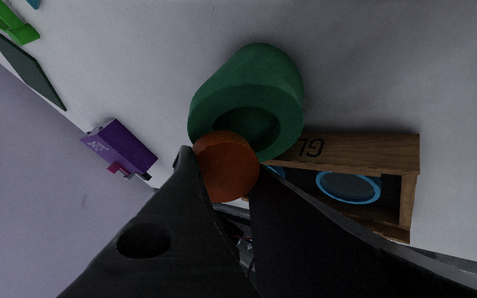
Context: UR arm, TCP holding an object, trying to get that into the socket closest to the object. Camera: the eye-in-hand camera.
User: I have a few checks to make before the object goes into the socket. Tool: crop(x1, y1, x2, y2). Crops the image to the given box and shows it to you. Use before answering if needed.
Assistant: crop(130, 30, 350, 250)
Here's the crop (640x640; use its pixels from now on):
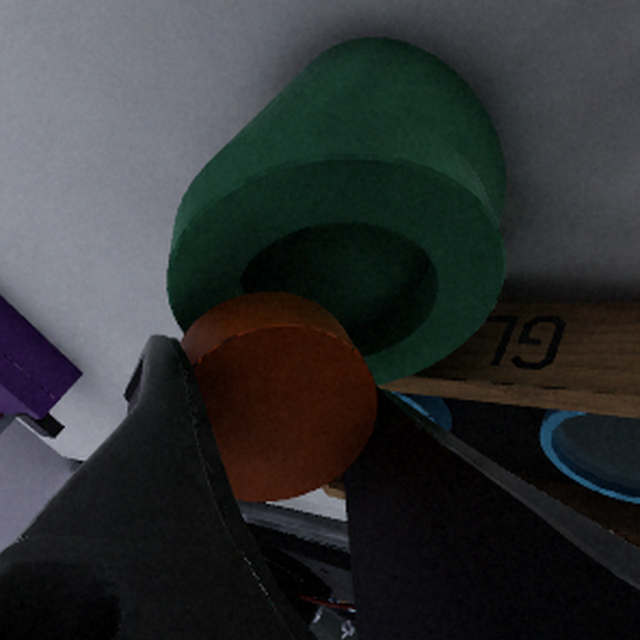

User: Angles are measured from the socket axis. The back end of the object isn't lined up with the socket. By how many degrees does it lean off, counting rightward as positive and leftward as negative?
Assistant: +11°

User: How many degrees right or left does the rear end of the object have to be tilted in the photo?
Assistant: 11° left.

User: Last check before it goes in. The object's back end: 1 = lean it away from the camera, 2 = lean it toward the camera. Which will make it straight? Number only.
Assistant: 1

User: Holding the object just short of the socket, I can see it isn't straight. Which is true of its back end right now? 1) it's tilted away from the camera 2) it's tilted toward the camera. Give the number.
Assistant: 2

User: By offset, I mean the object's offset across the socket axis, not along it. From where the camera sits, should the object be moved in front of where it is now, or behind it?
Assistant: in front

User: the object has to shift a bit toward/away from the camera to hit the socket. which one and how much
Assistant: toward, 11.6 mm

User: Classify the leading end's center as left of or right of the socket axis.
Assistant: left

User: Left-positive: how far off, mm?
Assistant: 14.6 mm
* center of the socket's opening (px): (337, 301)
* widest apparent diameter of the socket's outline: 203 px
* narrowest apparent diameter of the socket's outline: 138 px
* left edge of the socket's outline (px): (236, 306)
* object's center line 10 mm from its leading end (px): (273, 405)
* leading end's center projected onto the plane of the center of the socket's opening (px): (264, 343)
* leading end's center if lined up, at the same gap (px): (341, 336)
